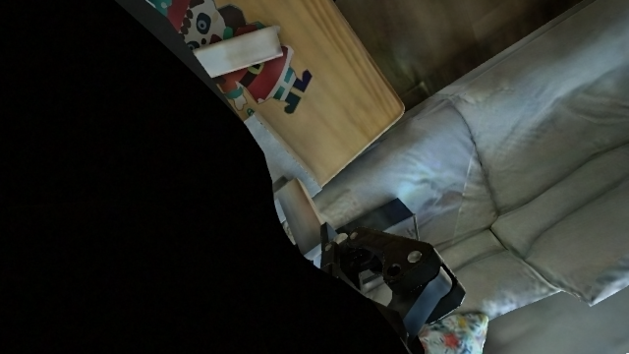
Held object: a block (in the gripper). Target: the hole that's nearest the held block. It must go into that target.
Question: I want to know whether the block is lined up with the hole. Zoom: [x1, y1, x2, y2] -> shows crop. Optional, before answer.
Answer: [220, 110, 350, 240]
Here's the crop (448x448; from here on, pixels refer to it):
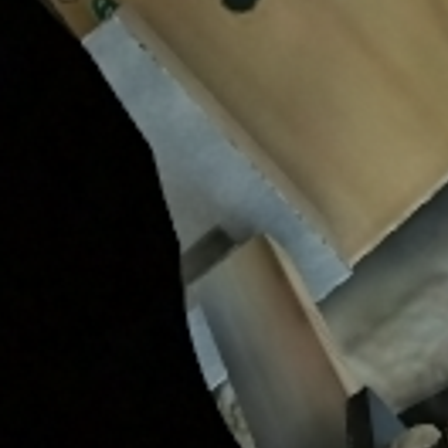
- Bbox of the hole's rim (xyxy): [148, 223, 252, 316]

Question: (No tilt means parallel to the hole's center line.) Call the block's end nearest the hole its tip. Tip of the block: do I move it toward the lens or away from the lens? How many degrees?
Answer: Away from the lens, 21°

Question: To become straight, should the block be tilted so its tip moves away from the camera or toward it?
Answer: It should be tilted so its tip moves away from the camera.

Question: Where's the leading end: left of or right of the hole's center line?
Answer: Right

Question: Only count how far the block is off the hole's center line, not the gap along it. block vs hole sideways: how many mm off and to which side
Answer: 11.6 mm, right

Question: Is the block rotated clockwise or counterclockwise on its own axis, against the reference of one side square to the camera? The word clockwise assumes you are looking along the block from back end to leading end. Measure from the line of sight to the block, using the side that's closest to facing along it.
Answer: Counterclockwise
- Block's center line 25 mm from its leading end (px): [268, 329]
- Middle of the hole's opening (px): [200, 270]
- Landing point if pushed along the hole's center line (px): [240, 263]
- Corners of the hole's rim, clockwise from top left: [148, 282], [217, 223], [252, 259], [184, 316]

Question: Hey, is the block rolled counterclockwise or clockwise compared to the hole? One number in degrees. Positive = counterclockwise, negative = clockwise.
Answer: -2

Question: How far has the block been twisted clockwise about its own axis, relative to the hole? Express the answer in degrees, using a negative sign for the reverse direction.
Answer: 2
